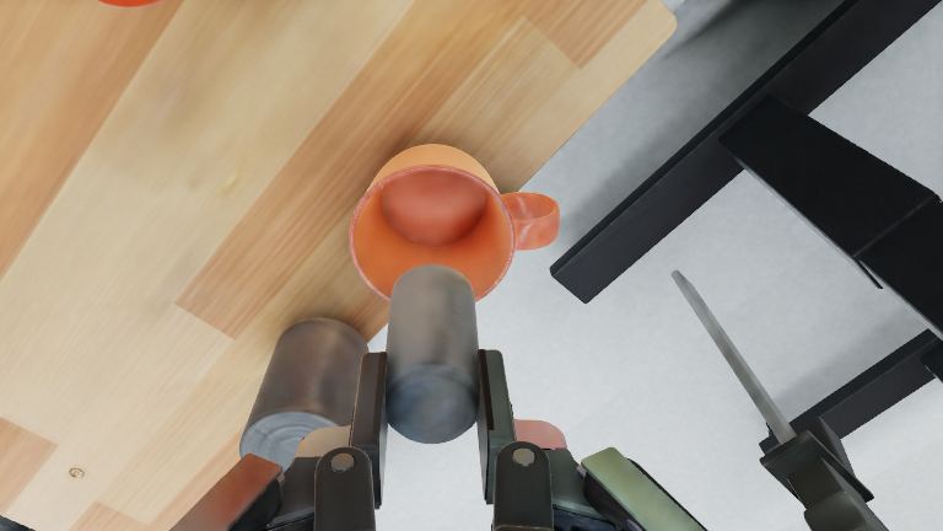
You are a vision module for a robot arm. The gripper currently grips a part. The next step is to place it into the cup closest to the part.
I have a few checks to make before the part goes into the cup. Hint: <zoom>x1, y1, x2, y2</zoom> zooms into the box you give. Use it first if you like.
<zoom>190, 111, 610, 531</zoom>
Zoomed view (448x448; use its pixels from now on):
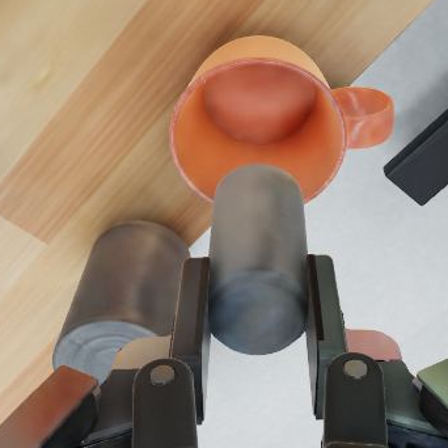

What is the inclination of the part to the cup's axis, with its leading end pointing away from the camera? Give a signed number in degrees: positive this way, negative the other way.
-1.1

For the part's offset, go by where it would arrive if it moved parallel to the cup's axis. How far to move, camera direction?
12 mm toward the camera.

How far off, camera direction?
12 mm too far from the camera.
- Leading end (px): (258,200)
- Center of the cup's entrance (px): (258,142)
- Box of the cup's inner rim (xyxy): [175, 64, 340, 211]
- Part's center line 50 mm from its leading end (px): (258,308)
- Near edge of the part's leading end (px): (259,162)
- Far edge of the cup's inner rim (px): (257,212)
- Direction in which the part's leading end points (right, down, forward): [-0.05, -0.51, 0.86]
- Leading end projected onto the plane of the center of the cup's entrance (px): (259,174)
